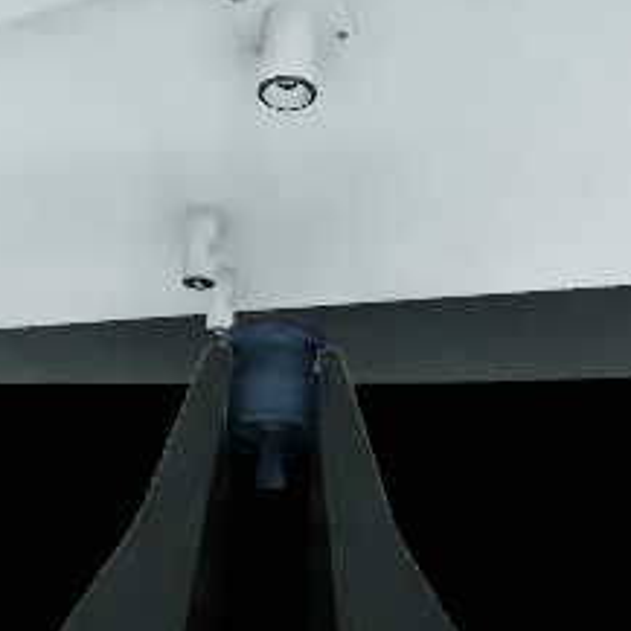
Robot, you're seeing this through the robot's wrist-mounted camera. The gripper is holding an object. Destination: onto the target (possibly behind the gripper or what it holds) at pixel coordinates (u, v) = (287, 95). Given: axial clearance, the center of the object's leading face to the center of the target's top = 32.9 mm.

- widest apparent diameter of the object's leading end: 104 px
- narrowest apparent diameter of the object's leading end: 54 px
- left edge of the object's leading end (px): (223, 337)
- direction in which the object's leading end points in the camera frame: [0.01, -0.84, 0.55]
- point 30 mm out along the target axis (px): (278, 296)
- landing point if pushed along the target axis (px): (283, 131)

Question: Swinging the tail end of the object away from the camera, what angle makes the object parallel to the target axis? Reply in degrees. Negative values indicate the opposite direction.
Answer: +16

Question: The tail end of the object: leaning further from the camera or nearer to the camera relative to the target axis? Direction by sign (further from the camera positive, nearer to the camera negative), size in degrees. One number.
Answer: -16

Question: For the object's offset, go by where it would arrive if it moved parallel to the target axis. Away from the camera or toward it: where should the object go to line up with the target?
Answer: Toward it

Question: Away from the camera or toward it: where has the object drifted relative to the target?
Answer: Away from it
